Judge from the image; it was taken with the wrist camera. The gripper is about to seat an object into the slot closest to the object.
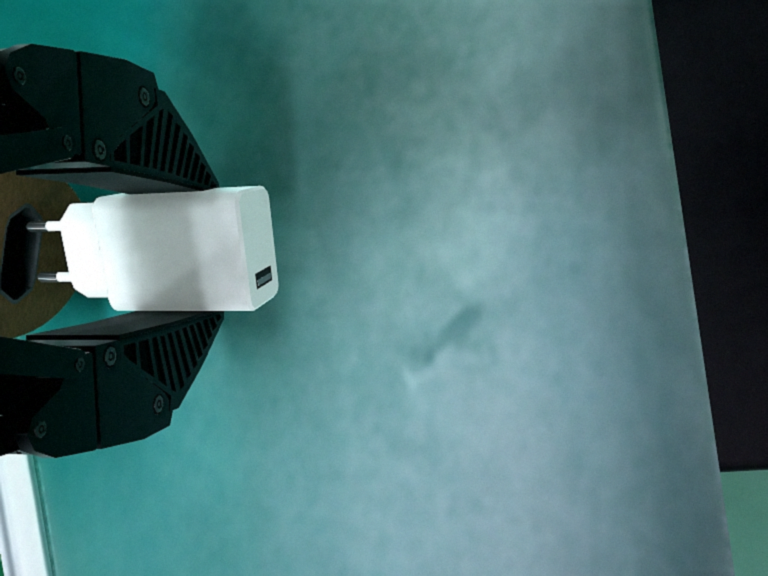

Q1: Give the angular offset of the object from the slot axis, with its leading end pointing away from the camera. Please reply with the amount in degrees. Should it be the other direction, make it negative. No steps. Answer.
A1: -1

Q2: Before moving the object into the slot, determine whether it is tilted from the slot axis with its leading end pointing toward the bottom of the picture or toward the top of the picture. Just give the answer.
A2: Down

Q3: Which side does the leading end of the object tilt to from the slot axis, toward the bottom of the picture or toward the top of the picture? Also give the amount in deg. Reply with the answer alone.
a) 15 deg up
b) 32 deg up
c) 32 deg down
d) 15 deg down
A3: d

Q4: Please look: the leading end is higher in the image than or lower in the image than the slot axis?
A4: Higher

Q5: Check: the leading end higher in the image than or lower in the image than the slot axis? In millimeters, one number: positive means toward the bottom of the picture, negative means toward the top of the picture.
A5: -1.9

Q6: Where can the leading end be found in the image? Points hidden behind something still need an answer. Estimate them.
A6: (33, 252)

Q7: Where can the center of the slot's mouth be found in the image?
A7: (21, 254)

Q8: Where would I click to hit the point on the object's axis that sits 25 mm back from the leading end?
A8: (92, 250)

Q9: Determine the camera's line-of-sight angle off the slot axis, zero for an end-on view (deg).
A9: 43

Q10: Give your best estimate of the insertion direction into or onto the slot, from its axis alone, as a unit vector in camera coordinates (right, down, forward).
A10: [-0.93, -0.24, 0.27]

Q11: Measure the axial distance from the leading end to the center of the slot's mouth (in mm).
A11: 5.4

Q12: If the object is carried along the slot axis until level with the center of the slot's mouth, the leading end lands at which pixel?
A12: (22, 249)
